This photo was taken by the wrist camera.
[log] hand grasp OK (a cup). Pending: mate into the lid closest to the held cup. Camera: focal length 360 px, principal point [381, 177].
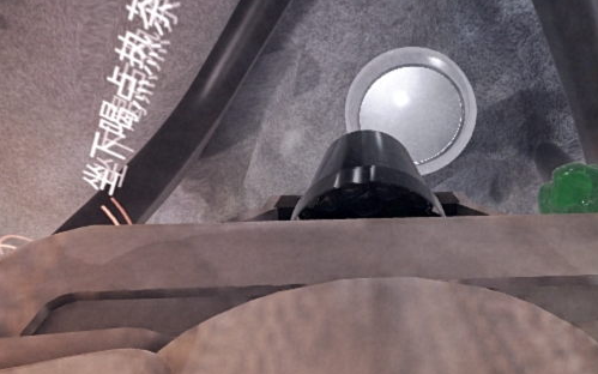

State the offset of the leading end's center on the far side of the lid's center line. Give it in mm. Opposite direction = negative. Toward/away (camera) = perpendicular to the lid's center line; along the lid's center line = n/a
25

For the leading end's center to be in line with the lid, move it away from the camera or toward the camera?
toward
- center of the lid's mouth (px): [411, 120]
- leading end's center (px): [366, 171]
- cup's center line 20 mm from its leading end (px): [367, 190]
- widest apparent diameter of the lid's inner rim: 115 px
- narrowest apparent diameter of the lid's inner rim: 106 px
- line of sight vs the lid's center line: 23°
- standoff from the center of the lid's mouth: 4 mm
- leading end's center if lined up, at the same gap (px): [412, 123]
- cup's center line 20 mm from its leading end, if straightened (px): [366, 191]
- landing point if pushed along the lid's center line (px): [366, 168]
